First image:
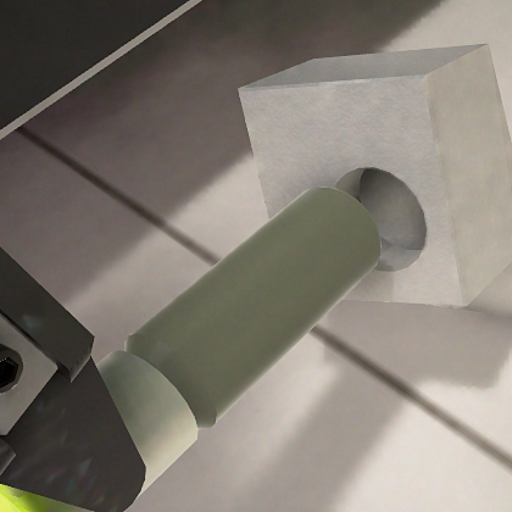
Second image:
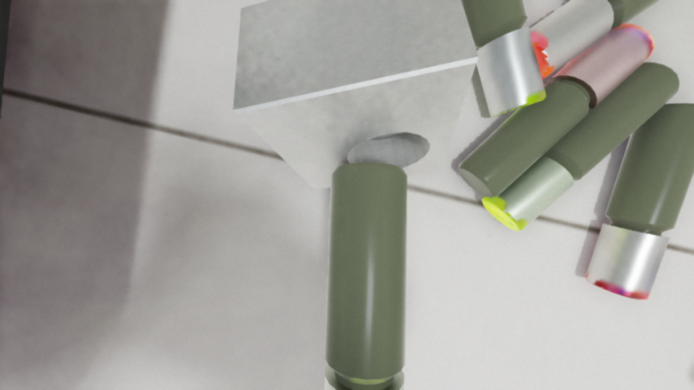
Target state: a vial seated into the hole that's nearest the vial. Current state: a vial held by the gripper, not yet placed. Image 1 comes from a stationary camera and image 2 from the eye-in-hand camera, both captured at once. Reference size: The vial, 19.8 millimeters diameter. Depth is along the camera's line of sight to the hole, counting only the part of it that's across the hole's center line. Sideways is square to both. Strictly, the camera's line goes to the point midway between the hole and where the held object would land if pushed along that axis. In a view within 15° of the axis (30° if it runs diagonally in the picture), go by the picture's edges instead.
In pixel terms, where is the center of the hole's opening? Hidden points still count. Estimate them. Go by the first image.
[377, 220]
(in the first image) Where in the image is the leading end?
[344, 225]
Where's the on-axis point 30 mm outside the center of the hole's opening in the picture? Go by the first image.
[286, 283]
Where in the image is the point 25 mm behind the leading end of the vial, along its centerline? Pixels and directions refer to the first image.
[258, 302]
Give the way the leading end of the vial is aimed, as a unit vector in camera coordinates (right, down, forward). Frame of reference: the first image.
[0.53, -0.54, 0.66]
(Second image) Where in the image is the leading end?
[369, 169]
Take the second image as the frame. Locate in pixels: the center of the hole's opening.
[387, 154]
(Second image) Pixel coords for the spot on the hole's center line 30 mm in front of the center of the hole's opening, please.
[404, 271]
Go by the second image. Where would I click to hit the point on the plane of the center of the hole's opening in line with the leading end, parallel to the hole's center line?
[367, 157]
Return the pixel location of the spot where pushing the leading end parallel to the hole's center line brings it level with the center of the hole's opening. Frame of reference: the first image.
[353, 219]
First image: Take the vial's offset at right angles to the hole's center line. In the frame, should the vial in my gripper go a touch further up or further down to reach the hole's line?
down
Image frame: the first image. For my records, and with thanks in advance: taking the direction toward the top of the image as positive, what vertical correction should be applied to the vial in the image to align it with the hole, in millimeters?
-2.8 mm
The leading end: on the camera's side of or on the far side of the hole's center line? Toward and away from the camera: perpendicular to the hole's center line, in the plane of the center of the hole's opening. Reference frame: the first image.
Far side
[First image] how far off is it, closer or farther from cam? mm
farther, 4.7 mm
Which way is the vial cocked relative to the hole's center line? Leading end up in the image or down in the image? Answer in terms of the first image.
Up
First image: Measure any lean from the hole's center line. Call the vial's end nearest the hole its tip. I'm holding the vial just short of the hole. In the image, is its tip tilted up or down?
Up
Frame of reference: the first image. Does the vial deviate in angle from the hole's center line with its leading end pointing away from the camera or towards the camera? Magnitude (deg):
13.5° towards
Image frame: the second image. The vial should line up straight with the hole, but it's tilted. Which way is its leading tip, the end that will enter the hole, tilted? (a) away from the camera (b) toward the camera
b
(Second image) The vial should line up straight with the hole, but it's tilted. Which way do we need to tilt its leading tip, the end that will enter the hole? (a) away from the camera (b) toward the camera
a
